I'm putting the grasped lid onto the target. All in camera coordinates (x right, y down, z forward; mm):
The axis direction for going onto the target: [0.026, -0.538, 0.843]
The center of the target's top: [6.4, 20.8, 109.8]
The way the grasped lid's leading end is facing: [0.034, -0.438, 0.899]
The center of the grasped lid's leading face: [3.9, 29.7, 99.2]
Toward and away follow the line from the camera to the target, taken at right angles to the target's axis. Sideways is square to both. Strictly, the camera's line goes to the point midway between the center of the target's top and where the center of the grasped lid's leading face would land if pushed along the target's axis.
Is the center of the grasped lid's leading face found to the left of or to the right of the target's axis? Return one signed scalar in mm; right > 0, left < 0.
-2.2
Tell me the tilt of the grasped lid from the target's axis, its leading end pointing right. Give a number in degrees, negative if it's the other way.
0
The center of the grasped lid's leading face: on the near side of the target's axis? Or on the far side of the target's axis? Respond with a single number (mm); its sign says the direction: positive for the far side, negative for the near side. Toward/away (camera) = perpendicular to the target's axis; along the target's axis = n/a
1.7
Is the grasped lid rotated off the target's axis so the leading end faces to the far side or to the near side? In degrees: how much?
far side, 7°
